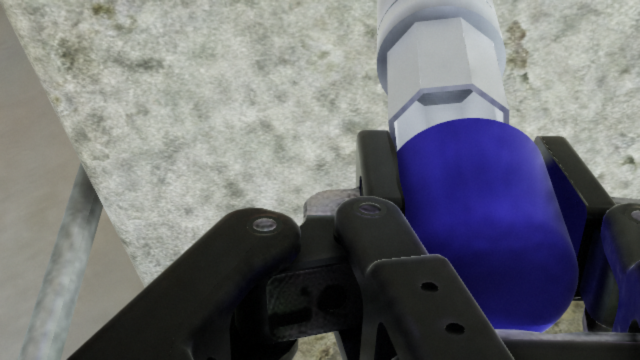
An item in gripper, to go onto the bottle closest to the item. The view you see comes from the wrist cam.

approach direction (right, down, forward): [0.06, -0.64, 0.77]
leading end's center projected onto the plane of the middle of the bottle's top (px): (457, 142)
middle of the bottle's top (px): (448, 135)
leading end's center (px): (463, 183)
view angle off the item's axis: 41.0°
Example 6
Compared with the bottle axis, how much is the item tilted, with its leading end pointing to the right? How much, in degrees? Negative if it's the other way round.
-2.3
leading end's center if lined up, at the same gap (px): (453, 176)
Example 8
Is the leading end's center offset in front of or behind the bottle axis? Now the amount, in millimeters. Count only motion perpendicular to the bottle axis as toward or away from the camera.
behind, 2 mm
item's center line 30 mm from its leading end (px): (484, 282)
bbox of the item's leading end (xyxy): [384, 117, 545, 240]
